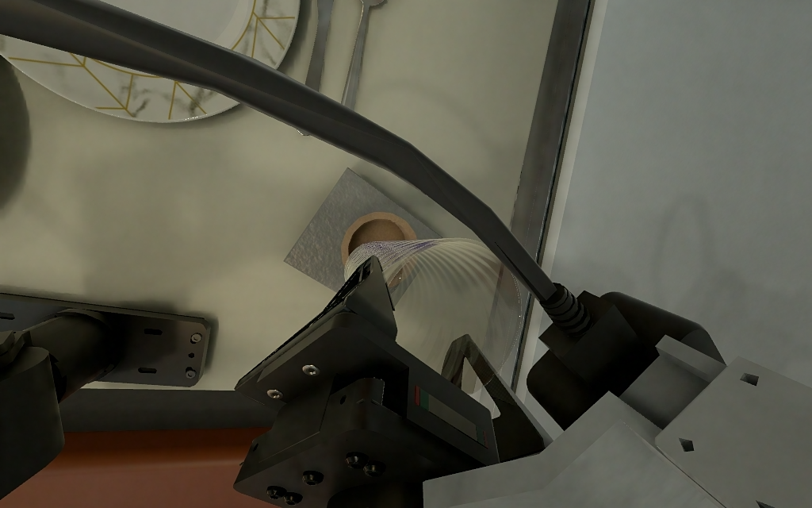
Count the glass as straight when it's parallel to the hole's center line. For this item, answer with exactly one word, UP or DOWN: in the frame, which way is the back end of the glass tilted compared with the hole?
UP
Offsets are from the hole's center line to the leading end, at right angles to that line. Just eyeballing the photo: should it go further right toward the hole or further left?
It should go further right.
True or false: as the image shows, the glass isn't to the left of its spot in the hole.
False
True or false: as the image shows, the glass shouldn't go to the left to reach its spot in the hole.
True
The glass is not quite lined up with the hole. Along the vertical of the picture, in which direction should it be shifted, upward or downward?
Upward
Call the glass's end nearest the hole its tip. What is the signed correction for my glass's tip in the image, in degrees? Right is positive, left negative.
8°
